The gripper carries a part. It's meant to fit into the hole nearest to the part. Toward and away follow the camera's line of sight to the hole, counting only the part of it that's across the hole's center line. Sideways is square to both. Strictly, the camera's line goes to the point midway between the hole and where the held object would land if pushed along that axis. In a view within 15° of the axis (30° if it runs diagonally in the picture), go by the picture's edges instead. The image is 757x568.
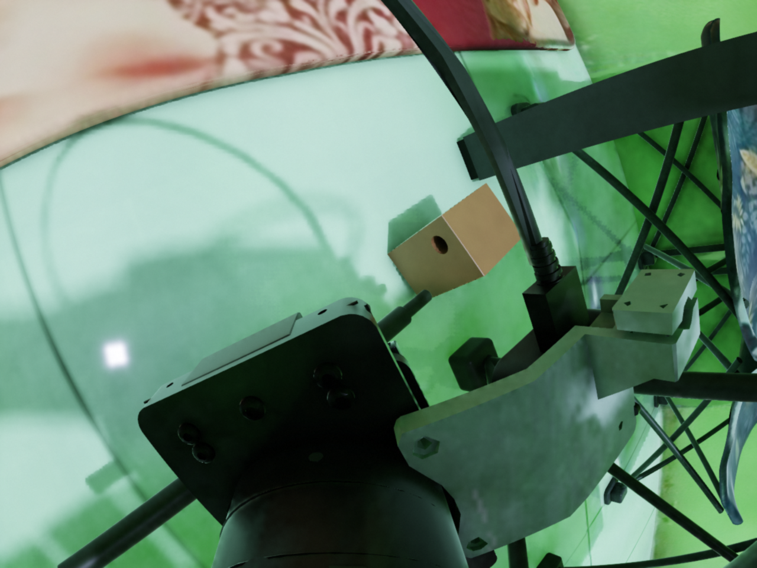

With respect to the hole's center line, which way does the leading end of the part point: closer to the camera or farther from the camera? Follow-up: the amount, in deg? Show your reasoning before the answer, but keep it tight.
Leading end at (427, 294)
50 mm back along its center line: (370, 342)
If it were straight, that would be at (368, 346)
The difference has a component of 4.1 px closer to the camera
At about 0.75 px/mm, that's 4.1 / 0.75 = 5.5 mm
Its back end leans asin(5.5 / 50) = 6° that way, so its leading end points farther from the camera
Answer: 6° farther
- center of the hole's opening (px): (439, 245)
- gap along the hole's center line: 26.3 mm
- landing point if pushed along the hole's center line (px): (453, 271)
